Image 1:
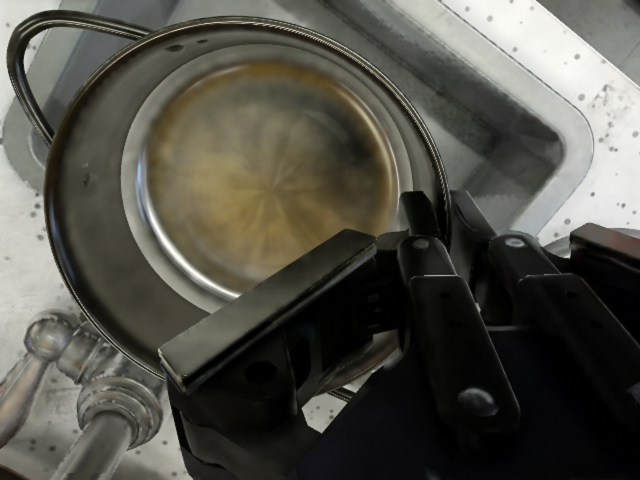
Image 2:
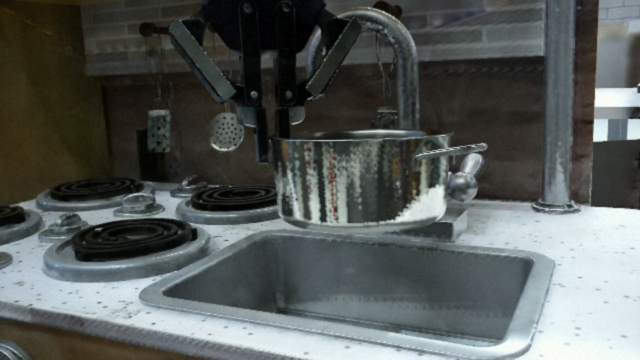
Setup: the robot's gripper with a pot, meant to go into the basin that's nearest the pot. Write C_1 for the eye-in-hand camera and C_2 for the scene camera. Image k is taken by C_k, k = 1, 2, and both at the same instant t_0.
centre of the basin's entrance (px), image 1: (296, 149)
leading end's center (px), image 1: (270, 189)
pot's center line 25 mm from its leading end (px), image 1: (262, 205)
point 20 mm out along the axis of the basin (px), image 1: (294, 154)
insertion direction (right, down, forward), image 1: [0.01, -0.29, 0.96]
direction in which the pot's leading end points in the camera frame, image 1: [0.03, -0.35, 0.94]
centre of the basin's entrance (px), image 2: (354, 275)
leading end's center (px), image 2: (361, 220)
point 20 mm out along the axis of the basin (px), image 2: (353, 247)
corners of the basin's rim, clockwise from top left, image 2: (151, 295), (270, 232), (536, 256), (500, 349)
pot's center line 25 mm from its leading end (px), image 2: (361, 185)
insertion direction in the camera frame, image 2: [0.04, 0.98, 0.19]
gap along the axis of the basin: 35.8 mm
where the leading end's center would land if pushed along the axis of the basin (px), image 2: (363, 268)
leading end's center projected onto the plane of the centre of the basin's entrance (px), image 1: (278, 176)
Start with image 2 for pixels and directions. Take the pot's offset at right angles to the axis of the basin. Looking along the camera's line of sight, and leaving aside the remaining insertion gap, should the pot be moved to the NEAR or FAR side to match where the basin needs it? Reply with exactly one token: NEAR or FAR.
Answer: NEAR
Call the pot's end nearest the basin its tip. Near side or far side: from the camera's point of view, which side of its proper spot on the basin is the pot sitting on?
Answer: Far side
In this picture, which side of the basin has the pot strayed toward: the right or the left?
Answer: It has strayed toward the right.
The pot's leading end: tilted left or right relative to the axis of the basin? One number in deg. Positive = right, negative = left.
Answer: -1
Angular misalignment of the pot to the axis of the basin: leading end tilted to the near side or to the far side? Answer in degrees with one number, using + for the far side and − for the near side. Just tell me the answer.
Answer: -4
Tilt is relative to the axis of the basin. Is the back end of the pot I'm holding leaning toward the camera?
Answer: No.
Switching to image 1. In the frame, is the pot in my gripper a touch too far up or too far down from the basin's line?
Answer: down
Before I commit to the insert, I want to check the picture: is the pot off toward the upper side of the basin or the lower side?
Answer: It's off toward the lower side in the picture.
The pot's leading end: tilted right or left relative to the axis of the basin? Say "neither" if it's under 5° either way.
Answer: neither
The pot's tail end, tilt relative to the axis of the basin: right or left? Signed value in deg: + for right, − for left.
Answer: -1
